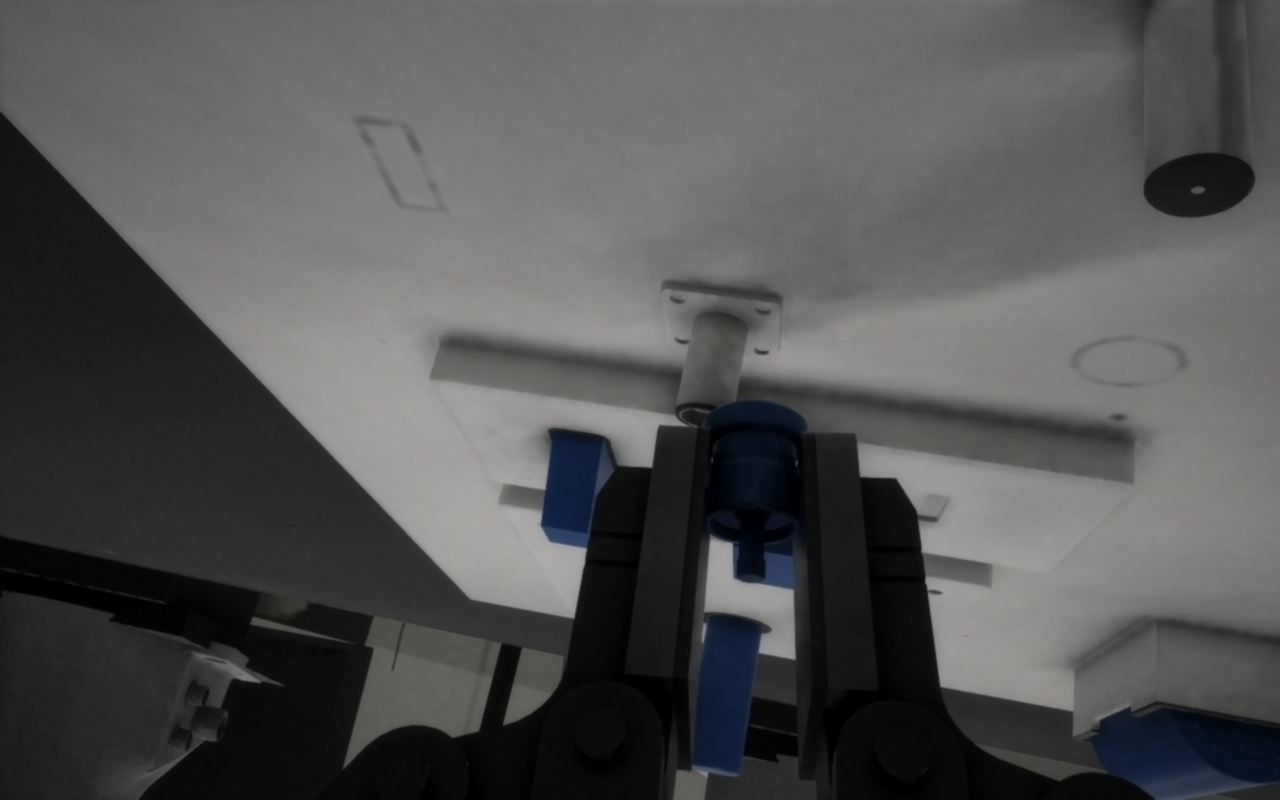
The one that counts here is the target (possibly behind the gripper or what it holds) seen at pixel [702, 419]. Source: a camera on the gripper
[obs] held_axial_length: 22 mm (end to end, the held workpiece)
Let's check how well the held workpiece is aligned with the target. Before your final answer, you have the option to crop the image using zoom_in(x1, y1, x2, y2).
zoom_in(590, 340, 900, 650)
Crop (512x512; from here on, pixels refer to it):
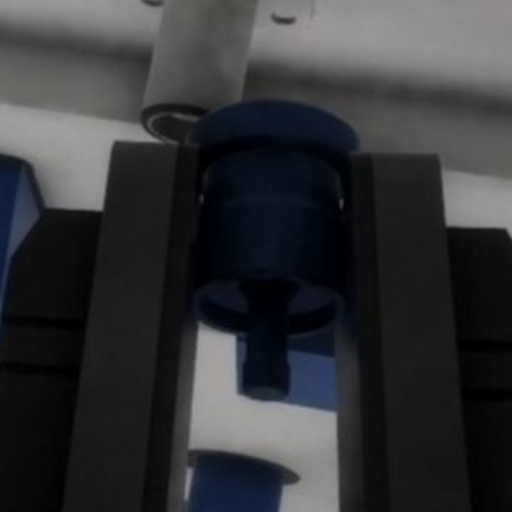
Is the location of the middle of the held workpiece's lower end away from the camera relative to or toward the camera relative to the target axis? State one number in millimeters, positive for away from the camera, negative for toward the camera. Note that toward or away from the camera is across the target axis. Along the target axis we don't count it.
-6.1
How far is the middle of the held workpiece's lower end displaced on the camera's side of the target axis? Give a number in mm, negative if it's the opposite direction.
6.1
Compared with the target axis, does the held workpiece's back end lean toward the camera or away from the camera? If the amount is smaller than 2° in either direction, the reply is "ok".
toward
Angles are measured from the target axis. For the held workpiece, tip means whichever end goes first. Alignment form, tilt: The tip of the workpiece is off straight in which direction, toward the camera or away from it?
The tip is off straight by 7° away from the camera.
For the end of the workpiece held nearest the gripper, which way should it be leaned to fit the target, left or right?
left
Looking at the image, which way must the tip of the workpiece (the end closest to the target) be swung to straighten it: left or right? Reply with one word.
right
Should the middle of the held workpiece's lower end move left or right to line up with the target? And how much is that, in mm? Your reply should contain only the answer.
left, 7.3 mm
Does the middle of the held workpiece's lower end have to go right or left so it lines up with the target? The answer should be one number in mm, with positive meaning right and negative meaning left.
-7.3
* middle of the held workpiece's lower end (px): (272, 140)
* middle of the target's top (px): (186, 130)
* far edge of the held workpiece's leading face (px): (264, 181)
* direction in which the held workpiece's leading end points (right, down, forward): [0.08, -0.86, 0.51]
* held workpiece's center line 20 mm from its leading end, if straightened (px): (232, 373)
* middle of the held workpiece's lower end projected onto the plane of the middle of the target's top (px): (276, 117)
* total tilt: 9°
